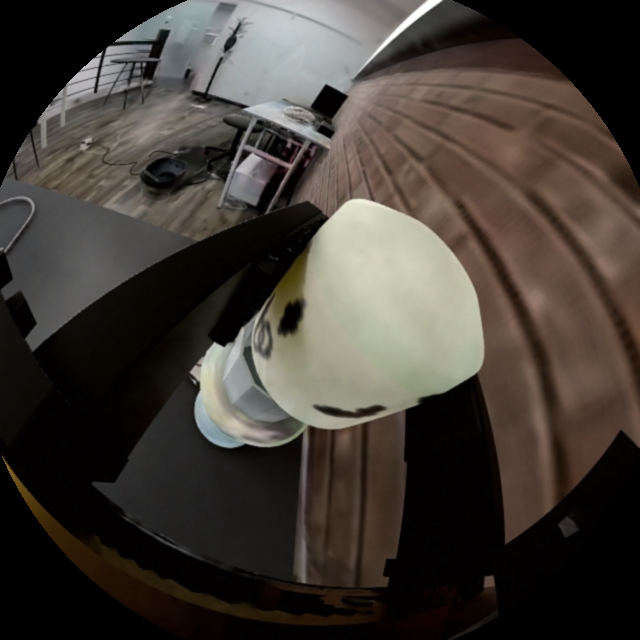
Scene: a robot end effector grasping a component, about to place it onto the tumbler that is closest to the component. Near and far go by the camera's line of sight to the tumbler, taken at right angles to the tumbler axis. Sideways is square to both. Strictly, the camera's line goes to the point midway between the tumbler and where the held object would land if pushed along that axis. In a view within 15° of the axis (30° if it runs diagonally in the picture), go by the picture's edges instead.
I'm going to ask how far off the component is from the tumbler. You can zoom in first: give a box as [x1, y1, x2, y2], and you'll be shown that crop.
[80, 140, 470, 530]
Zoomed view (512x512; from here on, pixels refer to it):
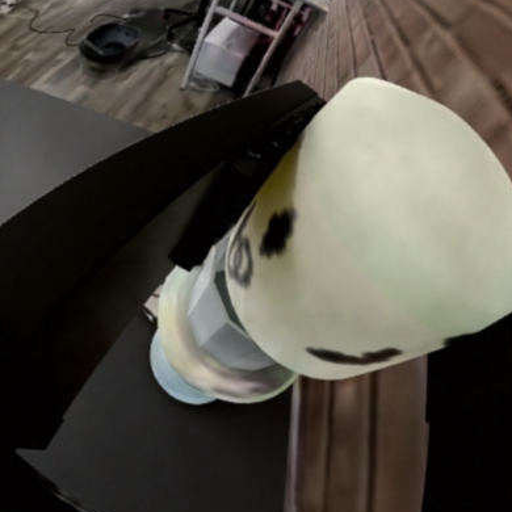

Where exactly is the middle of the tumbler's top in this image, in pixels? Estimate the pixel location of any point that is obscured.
[284, 280]

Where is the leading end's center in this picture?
[324, 277]

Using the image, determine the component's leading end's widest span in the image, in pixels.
199 px

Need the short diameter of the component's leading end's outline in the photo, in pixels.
156 px

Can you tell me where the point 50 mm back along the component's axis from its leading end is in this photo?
[442, 187]

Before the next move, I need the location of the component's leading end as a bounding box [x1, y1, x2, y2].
[225, 194, 398, 379]

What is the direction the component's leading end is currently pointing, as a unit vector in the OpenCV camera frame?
[-0.50, 0.48, 0.72]

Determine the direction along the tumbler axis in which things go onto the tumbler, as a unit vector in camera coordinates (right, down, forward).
[-0.50, 0.47, 0.72]

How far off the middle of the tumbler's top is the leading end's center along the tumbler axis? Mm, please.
23.1 mm

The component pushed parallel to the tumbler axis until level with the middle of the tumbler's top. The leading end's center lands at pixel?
[292, 300]

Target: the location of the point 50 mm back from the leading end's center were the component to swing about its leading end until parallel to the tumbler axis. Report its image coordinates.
[443, 189]
